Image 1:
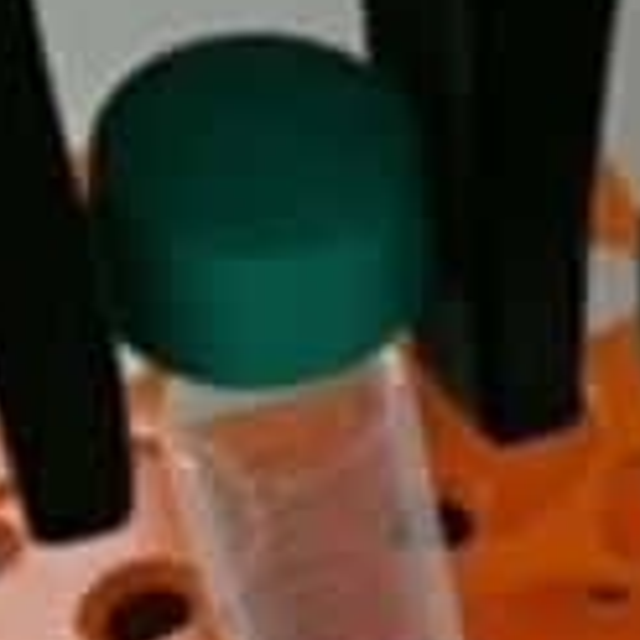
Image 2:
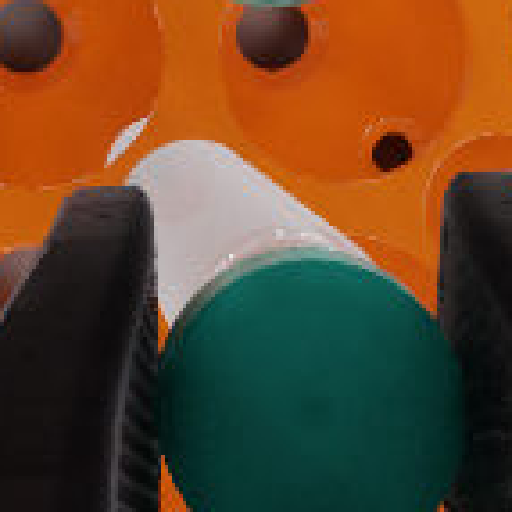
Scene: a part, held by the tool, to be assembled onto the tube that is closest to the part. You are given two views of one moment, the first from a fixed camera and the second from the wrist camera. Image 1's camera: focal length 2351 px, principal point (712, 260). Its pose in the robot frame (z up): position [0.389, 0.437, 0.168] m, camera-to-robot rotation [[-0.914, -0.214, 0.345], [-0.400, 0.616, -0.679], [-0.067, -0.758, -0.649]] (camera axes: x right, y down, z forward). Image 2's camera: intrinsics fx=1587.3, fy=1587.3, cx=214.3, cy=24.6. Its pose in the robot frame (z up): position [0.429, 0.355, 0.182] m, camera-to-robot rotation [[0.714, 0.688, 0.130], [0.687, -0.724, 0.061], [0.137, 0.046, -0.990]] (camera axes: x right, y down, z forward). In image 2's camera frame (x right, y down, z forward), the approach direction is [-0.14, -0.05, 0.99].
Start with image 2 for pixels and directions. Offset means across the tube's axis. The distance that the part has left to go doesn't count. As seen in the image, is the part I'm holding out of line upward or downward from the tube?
downward
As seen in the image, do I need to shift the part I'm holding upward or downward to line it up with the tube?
upward
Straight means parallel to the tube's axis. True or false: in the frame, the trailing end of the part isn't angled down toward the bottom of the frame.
True
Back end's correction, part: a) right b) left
a
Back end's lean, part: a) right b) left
b
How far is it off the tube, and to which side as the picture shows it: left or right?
0.8 mm to the left
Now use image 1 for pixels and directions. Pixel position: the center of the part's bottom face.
(260, 263)
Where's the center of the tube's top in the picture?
(283, 399)
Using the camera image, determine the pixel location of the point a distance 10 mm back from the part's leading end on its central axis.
(257, 153)
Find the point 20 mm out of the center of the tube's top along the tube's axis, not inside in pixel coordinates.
(221, 159)
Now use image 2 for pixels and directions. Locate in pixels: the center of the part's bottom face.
(304, 399)
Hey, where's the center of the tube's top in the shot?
(291, 331)
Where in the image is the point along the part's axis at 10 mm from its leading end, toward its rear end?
(312, 413)
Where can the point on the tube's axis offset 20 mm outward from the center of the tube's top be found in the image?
(348, 404)
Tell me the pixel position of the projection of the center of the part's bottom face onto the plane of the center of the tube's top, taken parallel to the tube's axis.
(280, 364)
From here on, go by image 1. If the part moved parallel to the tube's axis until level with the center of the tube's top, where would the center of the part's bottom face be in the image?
(287, 370)
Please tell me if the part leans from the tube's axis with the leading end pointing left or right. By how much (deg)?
Left, 8 degrees
